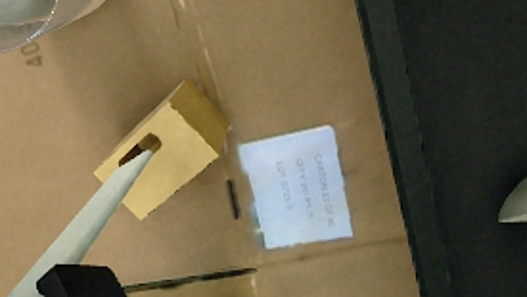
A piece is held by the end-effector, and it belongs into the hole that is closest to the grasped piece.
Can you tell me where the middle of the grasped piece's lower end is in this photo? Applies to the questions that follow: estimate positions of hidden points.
(133, 163)

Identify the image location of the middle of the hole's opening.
(139, 154)

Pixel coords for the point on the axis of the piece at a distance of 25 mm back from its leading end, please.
(122, 178)

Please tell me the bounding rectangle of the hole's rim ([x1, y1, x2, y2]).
[118, 133, 161, 174]

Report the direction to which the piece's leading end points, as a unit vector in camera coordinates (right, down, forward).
[0.17, -0.33, 0.93]

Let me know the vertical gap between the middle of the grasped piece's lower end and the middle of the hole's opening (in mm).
21.4

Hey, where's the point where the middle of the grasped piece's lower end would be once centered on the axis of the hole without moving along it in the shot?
(128, 169)

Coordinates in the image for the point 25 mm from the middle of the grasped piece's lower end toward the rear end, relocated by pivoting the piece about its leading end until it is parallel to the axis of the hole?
(118, 184)

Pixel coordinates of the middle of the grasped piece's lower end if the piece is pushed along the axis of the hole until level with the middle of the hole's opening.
(144, 148)

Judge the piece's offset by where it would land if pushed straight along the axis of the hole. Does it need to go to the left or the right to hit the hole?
left

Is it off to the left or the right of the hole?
right

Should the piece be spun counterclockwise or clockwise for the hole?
Counterclockwise

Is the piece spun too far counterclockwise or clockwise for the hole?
Clockwise

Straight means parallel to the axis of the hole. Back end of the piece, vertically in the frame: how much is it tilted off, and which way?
7°, up

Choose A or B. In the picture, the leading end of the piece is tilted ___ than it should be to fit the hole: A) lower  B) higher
A

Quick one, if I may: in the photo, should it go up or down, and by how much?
Down, 3.1 mm

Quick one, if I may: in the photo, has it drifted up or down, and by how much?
Up, 3.1 mm

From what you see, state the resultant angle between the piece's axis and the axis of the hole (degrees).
8
